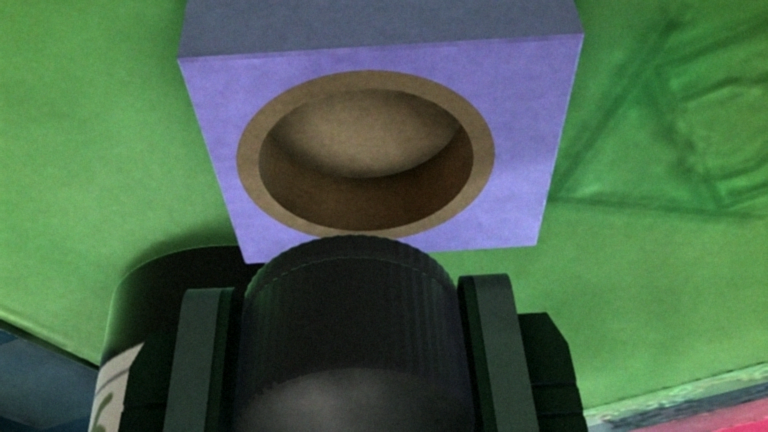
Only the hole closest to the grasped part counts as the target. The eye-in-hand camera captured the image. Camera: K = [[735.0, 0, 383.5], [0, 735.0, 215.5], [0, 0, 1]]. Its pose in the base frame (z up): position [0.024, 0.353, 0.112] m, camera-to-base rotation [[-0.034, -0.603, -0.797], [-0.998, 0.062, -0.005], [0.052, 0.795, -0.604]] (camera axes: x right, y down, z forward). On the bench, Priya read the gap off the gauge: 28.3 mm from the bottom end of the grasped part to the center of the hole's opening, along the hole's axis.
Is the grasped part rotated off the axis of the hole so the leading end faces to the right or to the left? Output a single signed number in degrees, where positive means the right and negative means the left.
0
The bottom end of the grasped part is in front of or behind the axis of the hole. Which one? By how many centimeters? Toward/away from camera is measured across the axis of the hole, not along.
In front, 0.02 cm
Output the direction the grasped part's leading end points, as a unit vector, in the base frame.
[-0.18, 0.00, -0.98]
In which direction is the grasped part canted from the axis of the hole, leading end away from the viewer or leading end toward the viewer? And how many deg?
Away, 10 degrees
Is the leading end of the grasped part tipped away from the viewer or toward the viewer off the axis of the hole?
Away
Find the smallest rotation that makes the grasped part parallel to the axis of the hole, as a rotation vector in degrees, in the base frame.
[0, -10, 0]
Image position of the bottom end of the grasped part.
(352, 307)
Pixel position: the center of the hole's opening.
(366, 168)
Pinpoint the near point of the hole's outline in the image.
(364, 88)
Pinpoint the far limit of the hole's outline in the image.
(368, 231)
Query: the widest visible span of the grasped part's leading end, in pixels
215 px
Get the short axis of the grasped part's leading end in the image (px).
140 px
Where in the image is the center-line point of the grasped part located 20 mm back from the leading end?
(354, 422)
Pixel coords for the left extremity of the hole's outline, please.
(259, 172)
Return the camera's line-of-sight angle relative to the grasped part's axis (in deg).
50 degrees
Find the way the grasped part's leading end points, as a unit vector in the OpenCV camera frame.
[-0.05, -0.68, 0.74]
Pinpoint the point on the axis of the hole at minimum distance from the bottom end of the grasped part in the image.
(373, 307)
